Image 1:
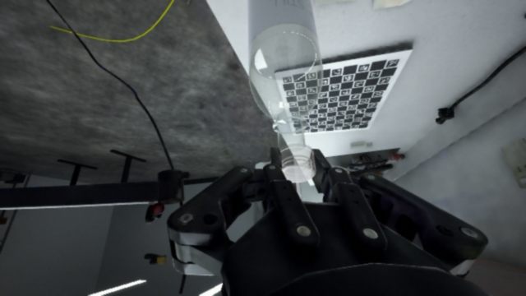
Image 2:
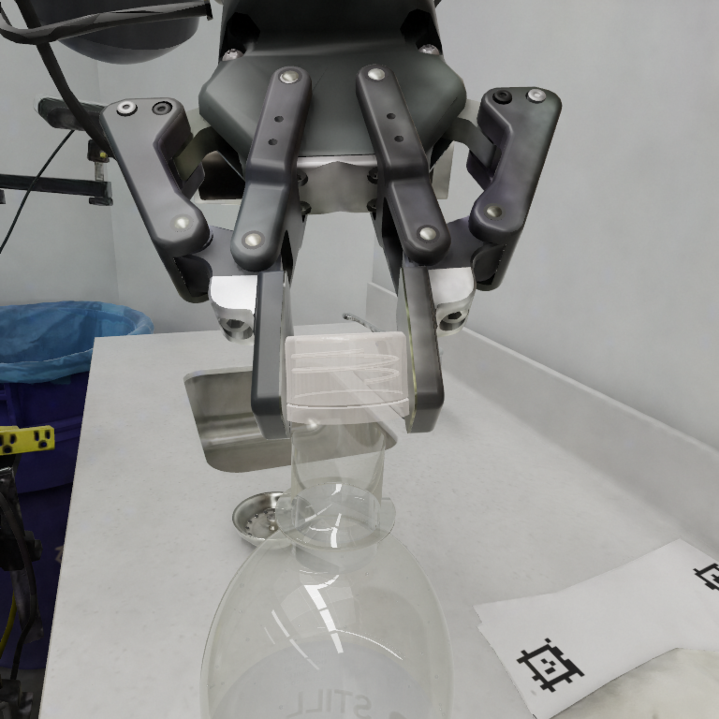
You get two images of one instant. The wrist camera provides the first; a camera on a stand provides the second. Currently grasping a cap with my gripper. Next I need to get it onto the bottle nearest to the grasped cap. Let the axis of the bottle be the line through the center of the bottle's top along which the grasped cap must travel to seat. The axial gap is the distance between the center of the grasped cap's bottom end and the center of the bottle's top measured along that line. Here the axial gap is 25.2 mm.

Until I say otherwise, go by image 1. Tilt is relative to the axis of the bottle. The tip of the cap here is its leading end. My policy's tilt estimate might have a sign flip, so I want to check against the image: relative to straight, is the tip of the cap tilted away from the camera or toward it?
The tip is tilted away from the camera.
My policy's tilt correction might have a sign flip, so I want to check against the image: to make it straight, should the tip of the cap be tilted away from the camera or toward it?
The tip should be tilted toward the camera.
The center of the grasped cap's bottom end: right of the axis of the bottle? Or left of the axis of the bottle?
right
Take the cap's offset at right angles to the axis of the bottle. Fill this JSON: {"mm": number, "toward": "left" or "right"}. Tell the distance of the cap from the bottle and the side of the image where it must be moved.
{"mm": 2, "toward": "left"}
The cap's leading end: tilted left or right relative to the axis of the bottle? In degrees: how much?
right, 1.0 degrees
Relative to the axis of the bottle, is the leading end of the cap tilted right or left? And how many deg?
right, 1.0 degrees
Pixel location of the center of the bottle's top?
(290, 128)
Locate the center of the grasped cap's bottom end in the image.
(295, 154)
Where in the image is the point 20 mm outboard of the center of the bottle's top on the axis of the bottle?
(292, 149)
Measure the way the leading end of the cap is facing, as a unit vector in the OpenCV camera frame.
[0.03, -0.80, 0.60]
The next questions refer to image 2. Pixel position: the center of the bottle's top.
(336, 503)
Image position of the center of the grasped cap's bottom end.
(347, 413)
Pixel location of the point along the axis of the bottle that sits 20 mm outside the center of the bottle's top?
(338, 433)
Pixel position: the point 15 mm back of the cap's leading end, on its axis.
(345, 352)
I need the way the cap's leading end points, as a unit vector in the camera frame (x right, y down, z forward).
[0.04, 1.00, 0.05]
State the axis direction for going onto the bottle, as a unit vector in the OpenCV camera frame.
[-0.05, 0.95, 0.32]
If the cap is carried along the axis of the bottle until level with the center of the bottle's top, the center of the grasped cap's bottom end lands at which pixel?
(343, 502)
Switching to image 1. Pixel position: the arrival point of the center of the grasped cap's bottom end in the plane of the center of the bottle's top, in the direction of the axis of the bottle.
(292, 127)
